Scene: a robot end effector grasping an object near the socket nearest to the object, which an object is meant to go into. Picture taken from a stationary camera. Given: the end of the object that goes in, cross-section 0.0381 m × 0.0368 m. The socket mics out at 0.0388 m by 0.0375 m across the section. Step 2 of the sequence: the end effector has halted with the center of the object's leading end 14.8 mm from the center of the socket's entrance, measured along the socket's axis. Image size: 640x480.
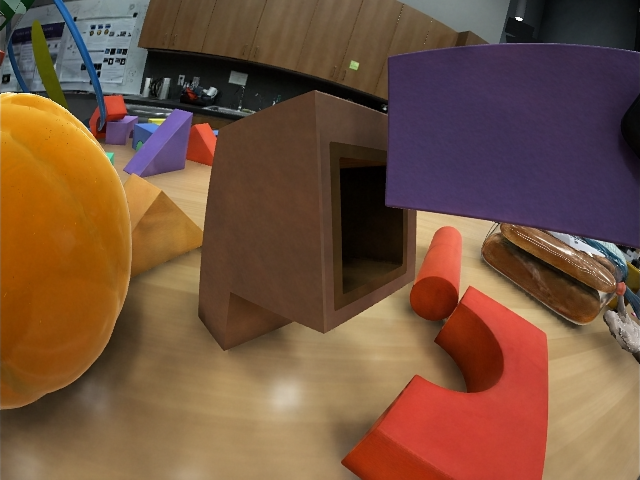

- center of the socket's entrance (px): (377, 221)
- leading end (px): (415, 139)
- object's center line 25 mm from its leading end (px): (501, 141)
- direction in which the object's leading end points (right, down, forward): [-0.75, -0.16, 0.65]
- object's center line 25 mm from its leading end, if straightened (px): (501, 134)
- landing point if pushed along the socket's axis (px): (373, 143)
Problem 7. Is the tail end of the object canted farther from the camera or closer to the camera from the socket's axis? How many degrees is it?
1 degree farther
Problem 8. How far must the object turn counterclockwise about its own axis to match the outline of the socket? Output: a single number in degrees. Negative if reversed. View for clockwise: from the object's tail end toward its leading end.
1
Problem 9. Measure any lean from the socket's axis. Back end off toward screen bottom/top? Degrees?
Toward screen bottom, 4°
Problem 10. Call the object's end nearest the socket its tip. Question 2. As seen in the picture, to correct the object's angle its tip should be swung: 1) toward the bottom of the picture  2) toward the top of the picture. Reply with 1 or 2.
1
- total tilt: 4 degrees
